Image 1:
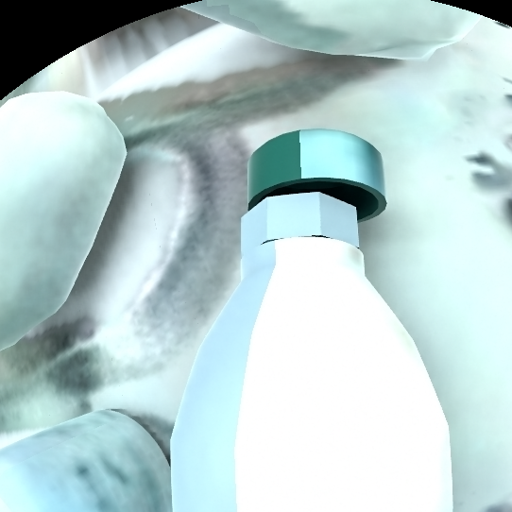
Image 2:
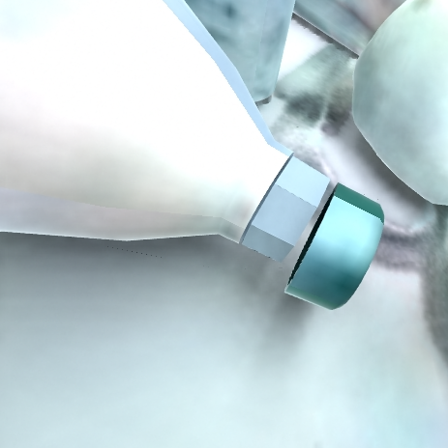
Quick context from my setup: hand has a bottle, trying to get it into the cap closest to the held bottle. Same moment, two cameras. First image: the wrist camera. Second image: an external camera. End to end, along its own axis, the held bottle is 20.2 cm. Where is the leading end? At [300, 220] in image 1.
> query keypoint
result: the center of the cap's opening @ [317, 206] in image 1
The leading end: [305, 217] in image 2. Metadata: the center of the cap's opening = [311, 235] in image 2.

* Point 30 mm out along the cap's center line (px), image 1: [322, 317]
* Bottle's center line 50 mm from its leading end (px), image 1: [308, 415]
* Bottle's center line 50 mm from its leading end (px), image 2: [114, 114]
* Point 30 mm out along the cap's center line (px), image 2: [206, 186]
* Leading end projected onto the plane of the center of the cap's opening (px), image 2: [317, 223]
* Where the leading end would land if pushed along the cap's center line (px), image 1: [299, 207]
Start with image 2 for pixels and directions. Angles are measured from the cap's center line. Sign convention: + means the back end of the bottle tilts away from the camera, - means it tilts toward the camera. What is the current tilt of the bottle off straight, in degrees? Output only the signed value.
-6
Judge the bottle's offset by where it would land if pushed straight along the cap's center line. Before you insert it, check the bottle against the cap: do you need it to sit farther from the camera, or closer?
Closer
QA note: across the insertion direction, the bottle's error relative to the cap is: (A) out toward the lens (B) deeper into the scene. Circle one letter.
B
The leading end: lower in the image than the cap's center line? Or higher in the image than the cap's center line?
Higher
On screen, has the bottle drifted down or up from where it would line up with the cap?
Up
